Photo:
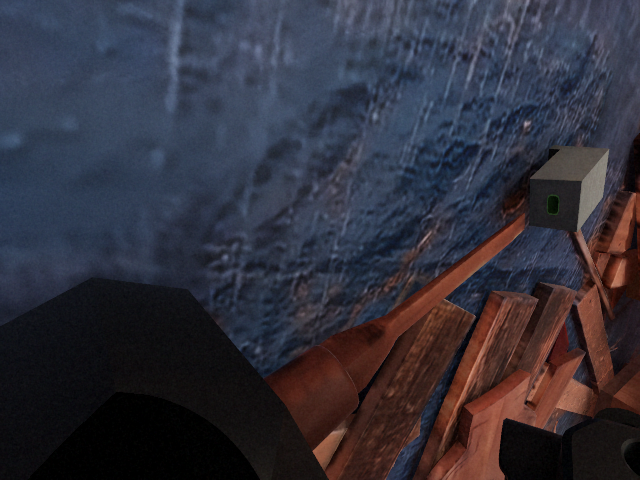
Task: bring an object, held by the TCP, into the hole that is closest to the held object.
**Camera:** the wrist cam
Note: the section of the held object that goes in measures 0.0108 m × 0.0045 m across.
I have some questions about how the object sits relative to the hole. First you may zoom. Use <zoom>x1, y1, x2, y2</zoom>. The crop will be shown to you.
<zoom>460, 160, 570, 270</zoom>
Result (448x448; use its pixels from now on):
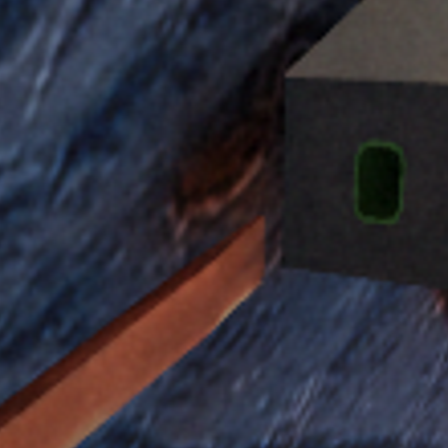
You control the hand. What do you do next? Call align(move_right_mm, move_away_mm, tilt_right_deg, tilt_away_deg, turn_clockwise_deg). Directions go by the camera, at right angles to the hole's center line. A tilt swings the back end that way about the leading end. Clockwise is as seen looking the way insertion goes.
align(5.6, 4.2, 7, -5, -1)
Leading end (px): (260, 249)
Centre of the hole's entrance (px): (378, 182)
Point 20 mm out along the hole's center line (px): (325, 244)
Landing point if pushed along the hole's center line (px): (360, 140)
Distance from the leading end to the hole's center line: 7.0 mm
